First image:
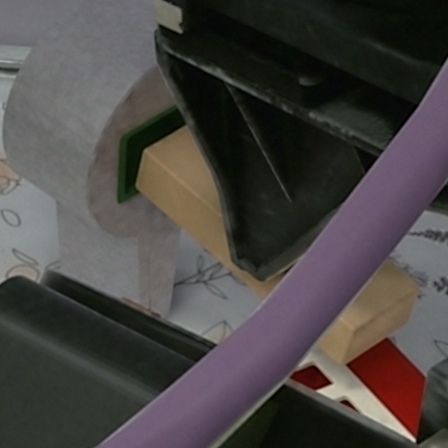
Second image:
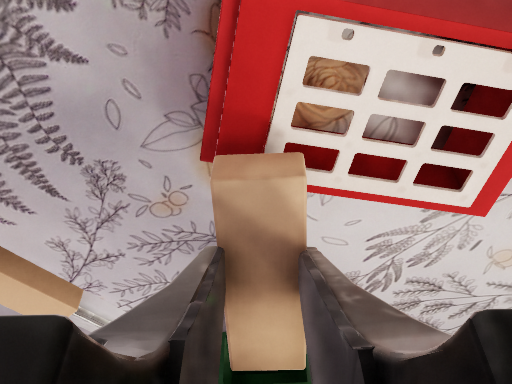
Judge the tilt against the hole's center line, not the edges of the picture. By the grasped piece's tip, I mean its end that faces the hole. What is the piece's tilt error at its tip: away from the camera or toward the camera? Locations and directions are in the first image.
The tip is off by 6° toward the camera.
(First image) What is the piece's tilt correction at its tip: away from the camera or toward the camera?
The tip needs 6° away from the camera.
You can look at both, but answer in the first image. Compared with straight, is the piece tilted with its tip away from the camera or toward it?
It's tilted with its tip toward the camera.
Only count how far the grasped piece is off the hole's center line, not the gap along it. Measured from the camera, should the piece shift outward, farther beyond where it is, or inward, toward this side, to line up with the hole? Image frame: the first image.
Outward
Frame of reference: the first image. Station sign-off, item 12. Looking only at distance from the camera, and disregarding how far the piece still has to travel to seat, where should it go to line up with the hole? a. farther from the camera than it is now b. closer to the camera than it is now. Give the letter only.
a
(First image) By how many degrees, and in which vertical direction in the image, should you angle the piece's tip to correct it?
7° down
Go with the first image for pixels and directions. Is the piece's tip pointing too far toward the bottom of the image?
No
